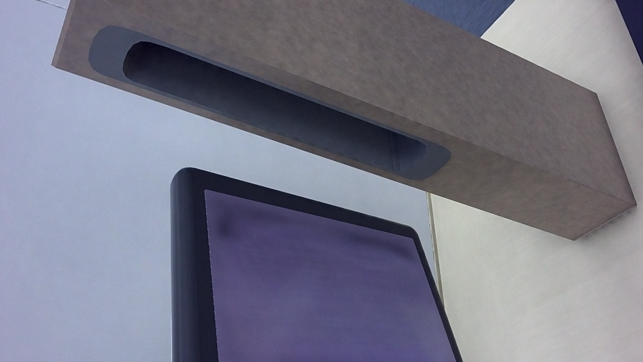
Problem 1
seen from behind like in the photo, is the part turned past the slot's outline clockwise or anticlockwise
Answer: clockwise

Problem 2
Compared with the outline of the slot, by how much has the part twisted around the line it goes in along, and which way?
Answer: Clockwise, 2°.

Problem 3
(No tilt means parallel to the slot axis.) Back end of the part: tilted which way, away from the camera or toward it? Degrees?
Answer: Toward the camera, 8°

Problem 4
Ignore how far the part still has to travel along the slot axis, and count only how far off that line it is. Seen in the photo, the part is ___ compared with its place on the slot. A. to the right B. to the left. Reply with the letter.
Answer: A

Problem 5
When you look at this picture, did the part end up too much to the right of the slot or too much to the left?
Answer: right

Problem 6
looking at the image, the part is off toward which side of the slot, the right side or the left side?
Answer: the right side

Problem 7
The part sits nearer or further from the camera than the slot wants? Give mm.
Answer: Further, 29.3 mm.

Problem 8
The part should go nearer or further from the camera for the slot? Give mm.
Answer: Nearer, 29.3 mm.

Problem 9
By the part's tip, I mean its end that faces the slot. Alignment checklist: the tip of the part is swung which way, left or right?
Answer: left
